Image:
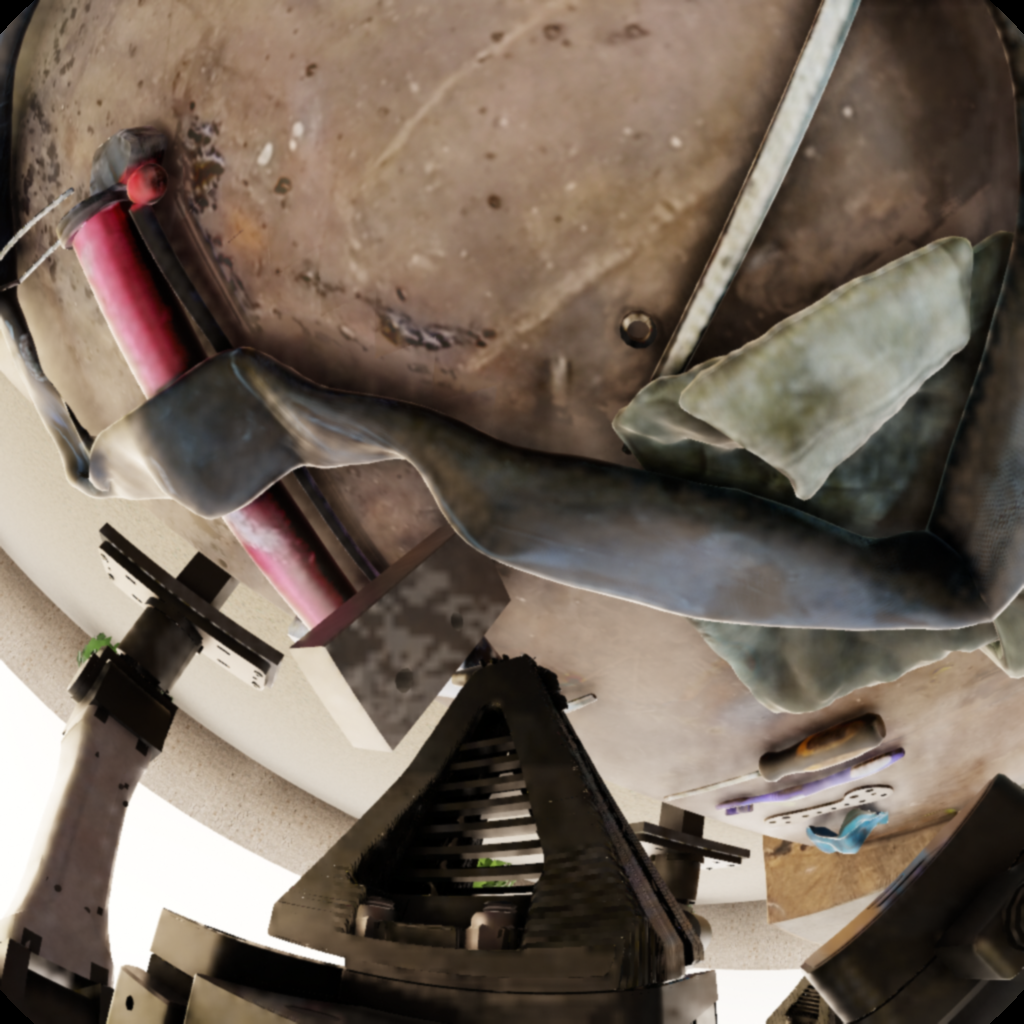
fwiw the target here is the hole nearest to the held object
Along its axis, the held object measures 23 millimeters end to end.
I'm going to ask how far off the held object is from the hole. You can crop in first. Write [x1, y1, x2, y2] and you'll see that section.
[330, 580, 480, 730]
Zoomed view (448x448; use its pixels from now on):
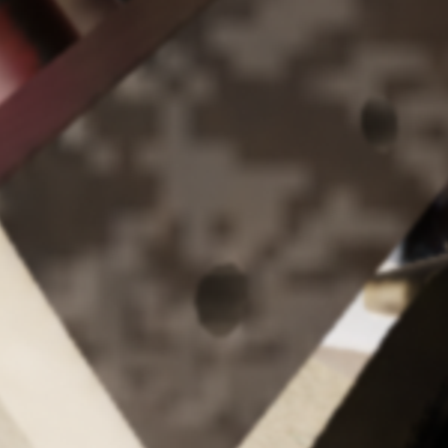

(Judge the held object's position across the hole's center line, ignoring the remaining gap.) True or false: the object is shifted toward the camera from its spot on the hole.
True

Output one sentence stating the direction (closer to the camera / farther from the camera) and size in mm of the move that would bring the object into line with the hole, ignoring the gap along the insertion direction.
Move it 3.5 mm farther from the camera.

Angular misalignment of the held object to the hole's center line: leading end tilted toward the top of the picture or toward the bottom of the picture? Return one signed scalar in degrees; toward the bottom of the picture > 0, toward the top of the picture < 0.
1.4
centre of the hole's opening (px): (223, 299)
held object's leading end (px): (373, 294)
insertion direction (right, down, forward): [-0.83, 0.24, 0.50]
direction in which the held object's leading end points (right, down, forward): [-0.83, 0.26, 0.49]
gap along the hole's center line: 22.9 mm
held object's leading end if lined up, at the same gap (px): (398, 293)
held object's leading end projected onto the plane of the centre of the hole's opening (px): (198, 299)
